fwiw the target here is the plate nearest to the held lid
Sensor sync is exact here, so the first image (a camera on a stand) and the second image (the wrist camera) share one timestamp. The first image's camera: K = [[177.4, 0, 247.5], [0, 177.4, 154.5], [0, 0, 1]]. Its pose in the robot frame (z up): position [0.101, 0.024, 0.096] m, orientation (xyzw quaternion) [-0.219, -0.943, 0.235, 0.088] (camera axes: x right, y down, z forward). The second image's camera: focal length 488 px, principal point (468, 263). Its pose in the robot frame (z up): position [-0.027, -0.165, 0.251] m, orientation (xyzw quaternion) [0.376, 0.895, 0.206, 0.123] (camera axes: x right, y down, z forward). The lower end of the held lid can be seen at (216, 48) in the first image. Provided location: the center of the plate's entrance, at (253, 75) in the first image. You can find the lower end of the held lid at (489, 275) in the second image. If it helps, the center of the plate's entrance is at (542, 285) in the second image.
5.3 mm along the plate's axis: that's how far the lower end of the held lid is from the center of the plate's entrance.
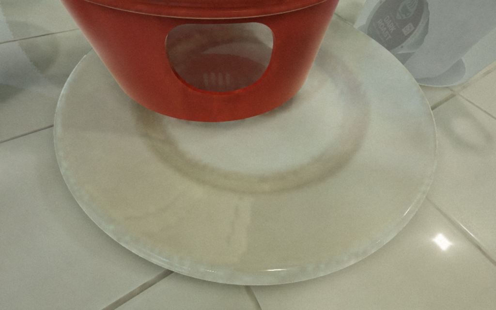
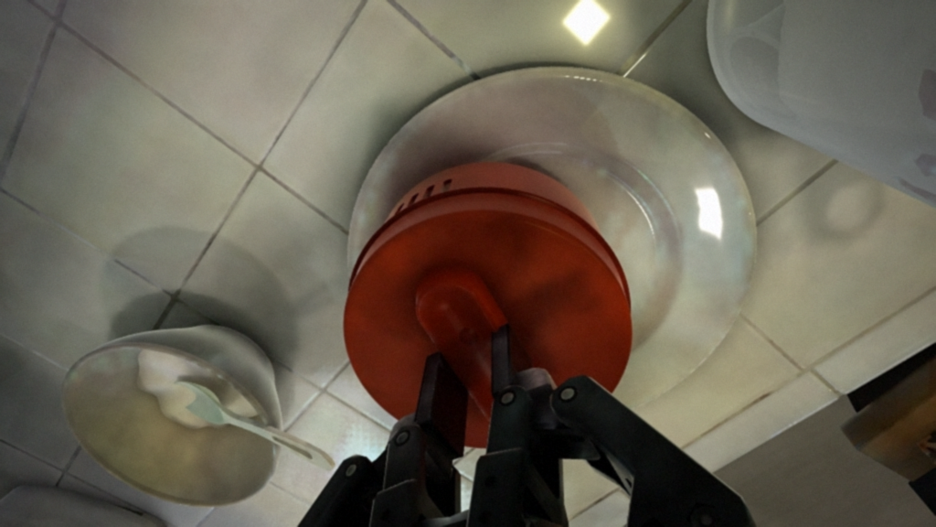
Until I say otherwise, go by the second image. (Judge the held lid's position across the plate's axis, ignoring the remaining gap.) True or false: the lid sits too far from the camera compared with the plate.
False
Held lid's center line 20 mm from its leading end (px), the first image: (212, 9)
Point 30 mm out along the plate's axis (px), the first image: (259, 19)
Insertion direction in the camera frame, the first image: [-0.06, 0.48, 0.87]
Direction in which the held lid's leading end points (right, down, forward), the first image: [-0.06, 0.49, 0.87]
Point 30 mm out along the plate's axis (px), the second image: (546, 316)
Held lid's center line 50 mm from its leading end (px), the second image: (485, 331)
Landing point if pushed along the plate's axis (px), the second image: (489, 270)
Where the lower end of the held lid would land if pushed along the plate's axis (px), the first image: (216, 56)
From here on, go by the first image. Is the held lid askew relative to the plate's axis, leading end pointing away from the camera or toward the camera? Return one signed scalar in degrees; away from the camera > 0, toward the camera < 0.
-0.5
